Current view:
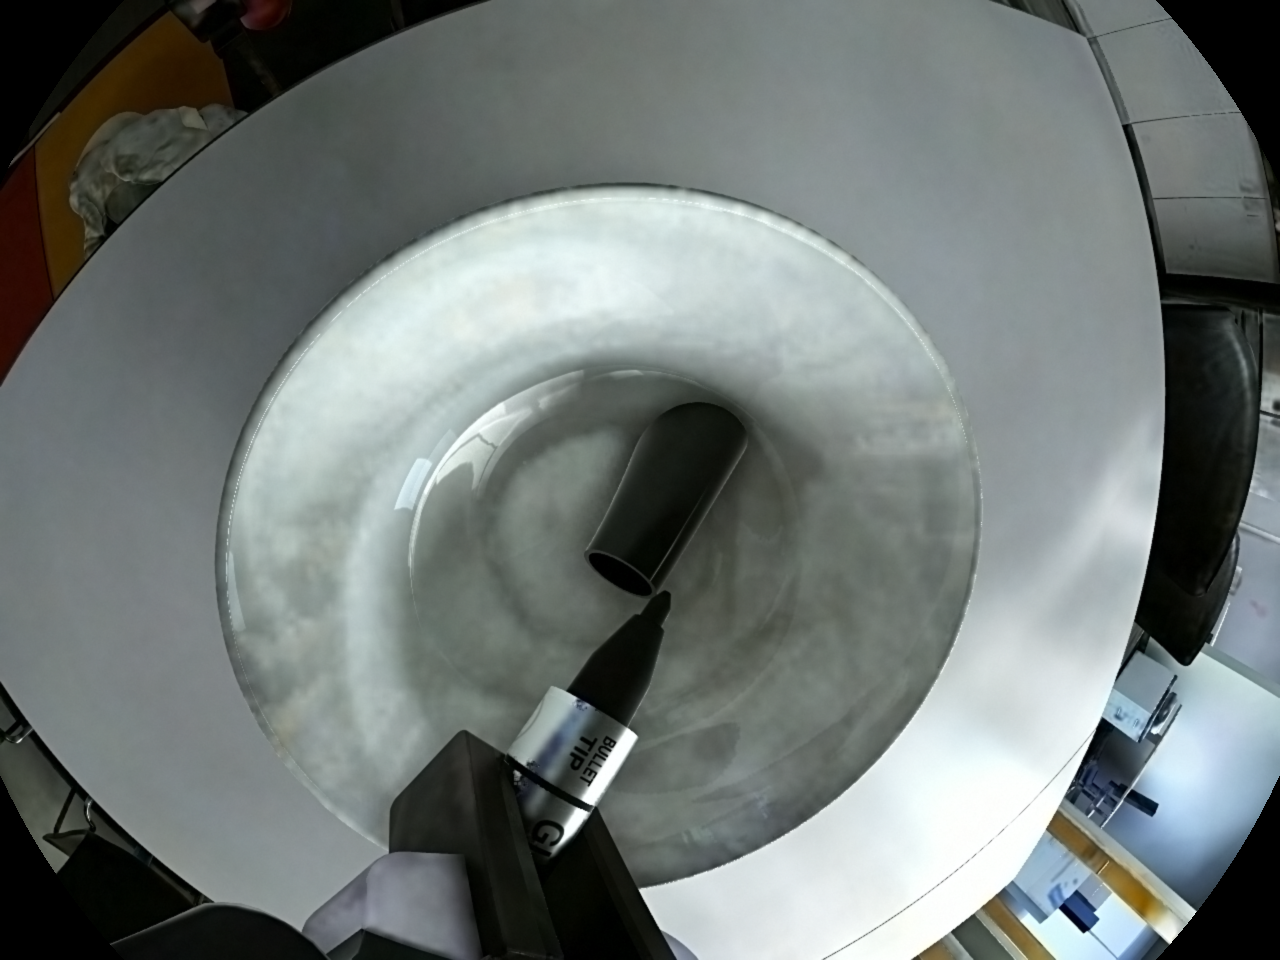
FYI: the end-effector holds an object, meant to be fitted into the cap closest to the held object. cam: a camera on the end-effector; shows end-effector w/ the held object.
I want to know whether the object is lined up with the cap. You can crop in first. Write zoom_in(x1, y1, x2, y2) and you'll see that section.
zoom_in(490, 480, 840, 830)
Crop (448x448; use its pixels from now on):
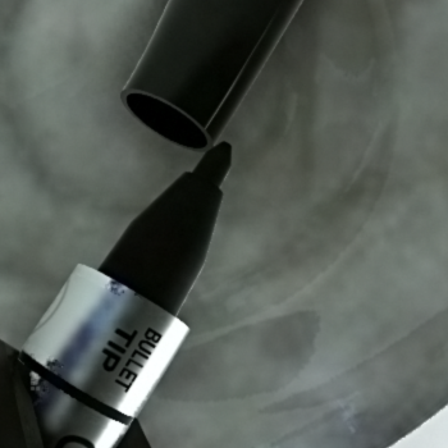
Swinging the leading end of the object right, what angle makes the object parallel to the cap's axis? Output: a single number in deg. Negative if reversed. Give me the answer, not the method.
-1
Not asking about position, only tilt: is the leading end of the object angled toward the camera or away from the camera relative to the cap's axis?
away
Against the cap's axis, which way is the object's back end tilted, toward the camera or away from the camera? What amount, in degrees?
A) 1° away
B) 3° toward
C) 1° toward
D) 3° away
B
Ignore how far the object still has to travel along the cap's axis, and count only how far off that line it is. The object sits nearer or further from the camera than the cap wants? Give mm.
Nearer, 8 mm.
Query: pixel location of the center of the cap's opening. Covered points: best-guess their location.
[166, 121]
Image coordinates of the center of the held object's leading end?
[227, 142]
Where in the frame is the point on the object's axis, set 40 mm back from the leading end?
[60, 409]
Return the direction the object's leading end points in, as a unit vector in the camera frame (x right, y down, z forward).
[0.49, -0.70, 0.53]
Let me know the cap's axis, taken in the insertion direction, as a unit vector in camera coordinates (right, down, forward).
[0.48, -0.73, 0.49]
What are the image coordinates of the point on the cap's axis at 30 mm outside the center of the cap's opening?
[53, 300]
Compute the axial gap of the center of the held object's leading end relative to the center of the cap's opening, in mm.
1 mm
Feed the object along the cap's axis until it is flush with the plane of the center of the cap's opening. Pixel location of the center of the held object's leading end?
[230, 137]
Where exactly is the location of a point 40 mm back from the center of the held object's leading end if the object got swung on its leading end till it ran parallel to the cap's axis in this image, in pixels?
[66, 410]
